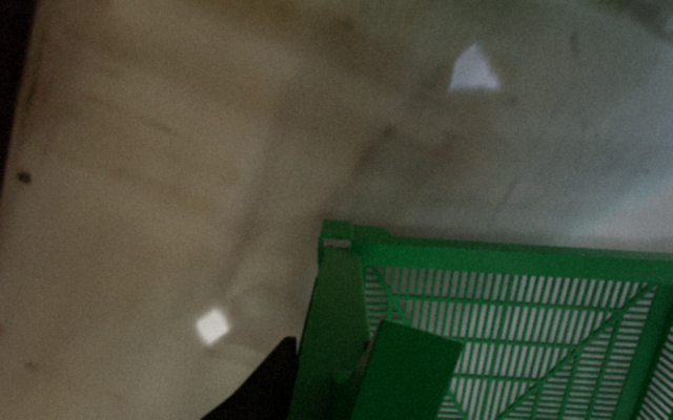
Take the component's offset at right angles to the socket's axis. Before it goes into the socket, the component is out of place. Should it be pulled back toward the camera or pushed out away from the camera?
Pulled back
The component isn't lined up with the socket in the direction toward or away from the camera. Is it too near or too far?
Too far
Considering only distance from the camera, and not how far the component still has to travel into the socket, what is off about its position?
It is too far from the camera
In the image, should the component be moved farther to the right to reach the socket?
No
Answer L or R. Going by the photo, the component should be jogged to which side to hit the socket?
L
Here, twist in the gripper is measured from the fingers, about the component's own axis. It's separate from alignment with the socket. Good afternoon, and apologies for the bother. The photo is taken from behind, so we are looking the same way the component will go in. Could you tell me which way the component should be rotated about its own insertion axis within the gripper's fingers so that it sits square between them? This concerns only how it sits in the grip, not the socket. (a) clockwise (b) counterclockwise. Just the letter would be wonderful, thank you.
b
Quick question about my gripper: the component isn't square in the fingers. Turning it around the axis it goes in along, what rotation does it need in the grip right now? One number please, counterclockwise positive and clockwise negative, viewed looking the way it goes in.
14.5°
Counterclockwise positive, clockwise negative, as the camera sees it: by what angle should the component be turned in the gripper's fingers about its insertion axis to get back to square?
14.5°
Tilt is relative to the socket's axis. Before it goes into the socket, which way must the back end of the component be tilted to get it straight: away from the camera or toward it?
The back end must be tilted 10.8° away from the camera.
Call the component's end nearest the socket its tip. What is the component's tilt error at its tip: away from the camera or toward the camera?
The tip is off by 10.8° away from the camera.
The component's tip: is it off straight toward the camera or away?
Away, by 10.8°.
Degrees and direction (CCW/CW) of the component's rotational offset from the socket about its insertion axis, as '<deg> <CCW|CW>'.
13.7 CW
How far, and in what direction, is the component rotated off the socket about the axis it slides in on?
13.7 degrees clockwise
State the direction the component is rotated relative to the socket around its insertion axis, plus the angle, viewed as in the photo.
clockwise, 13.7°
